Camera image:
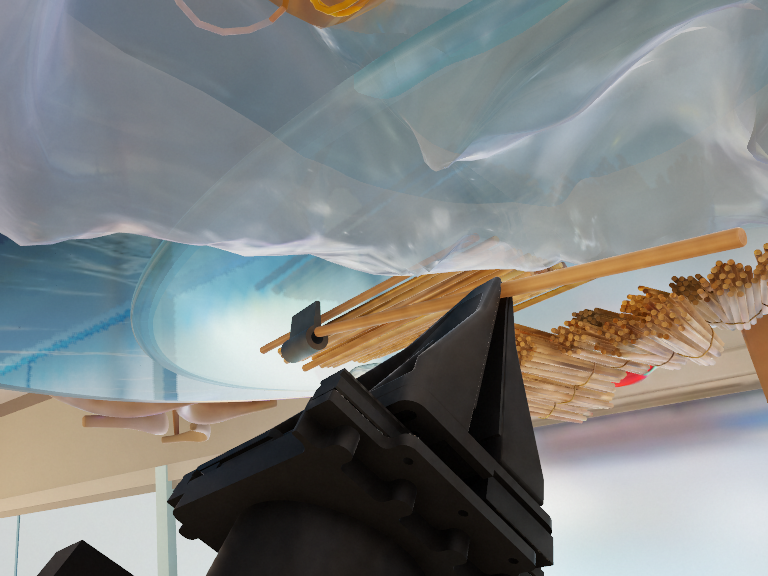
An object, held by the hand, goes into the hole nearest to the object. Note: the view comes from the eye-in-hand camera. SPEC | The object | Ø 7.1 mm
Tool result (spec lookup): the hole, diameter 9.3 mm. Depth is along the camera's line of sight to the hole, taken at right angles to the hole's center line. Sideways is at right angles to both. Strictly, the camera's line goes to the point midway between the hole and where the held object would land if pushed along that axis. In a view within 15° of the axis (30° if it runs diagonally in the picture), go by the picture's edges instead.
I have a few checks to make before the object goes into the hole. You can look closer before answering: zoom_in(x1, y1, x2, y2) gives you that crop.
zoom_in(270, 280, 370, 380)
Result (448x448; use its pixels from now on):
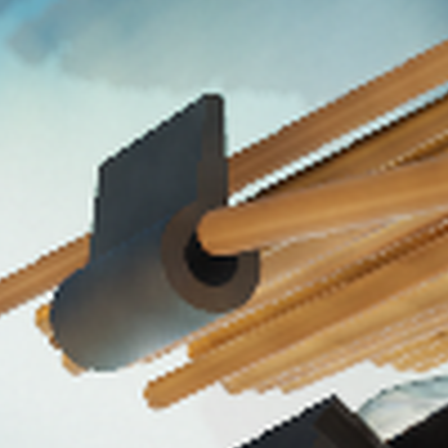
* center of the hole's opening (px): (211, 257)
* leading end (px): (218, 232)
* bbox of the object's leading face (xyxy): [197, 209, 240, 255]
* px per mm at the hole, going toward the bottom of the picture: 6.4
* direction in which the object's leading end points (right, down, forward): [-0.51, 0.17, 0.84]
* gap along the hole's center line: 7.6 mm
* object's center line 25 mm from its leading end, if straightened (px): (303, 184)
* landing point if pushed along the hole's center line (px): (194, 246)

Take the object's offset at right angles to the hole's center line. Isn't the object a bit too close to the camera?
Yes

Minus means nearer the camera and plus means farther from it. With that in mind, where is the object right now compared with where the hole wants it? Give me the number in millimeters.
-1.7 mm

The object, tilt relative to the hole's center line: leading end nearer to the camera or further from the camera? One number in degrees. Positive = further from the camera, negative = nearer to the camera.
11

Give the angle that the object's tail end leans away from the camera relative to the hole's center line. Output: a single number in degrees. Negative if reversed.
-11

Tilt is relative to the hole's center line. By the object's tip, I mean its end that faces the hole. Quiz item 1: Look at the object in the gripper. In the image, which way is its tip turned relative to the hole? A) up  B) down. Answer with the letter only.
A
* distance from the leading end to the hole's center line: 3.3 mm
